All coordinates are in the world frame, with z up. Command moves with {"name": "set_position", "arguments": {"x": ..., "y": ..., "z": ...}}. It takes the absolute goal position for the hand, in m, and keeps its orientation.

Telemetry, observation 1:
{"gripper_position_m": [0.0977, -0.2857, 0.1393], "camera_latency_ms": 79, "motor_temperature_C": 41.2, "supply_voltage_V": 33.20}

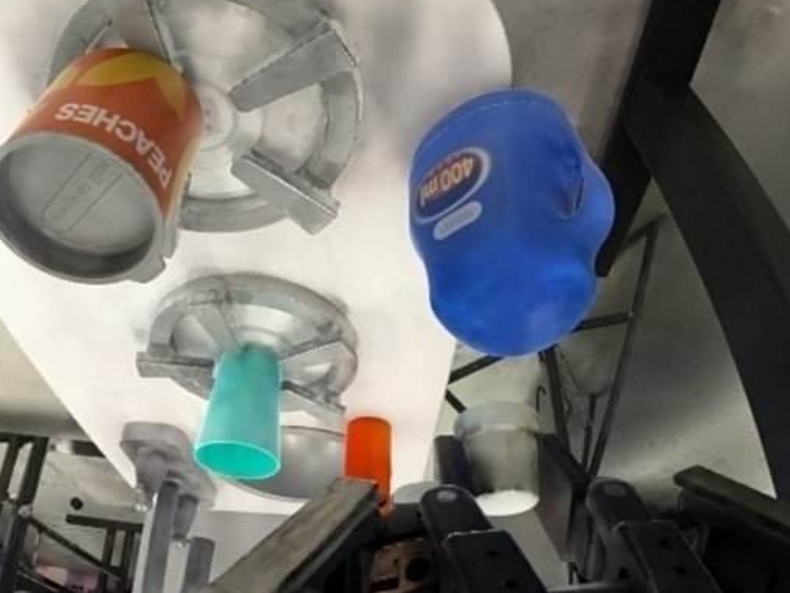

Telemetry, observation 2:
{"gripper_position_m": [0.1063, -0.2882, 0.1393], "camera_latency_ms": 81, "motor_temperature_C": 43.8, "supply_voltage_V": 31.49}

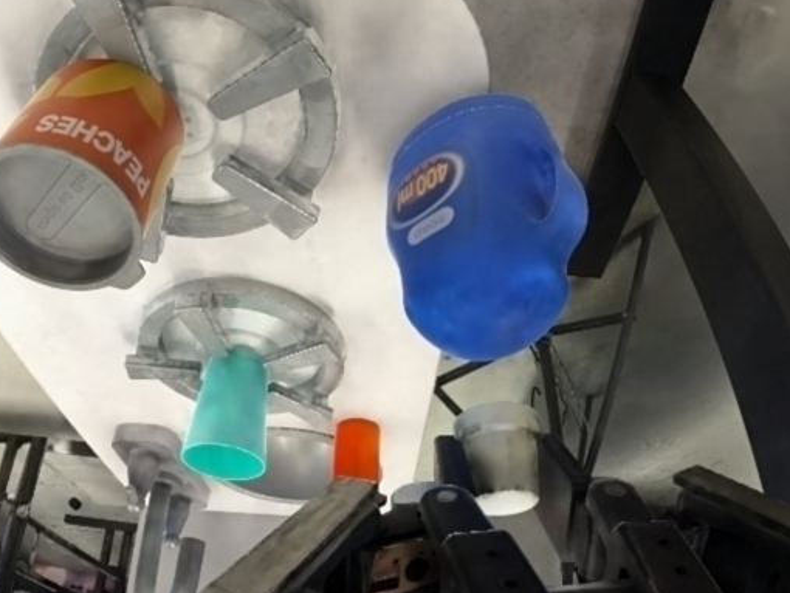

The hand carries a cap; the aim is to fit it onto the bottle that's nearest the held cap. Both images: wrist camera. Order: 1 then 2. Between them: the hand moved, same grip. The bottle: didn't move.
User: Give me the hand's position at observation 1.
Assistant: [0.0977, -0.2857, 0.1393]

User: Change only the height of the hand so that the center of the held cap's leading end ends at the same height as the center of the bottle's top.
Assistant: {"name": "set_position", "arguments": {"x": 0.1063, "y": -0.2882, "z": 0.1161}}

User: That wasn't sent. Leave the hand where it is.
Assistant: {"name": "set_position", "arguments": {"x": 0.1063, "y": -0.2882, "z": 0.1393}}
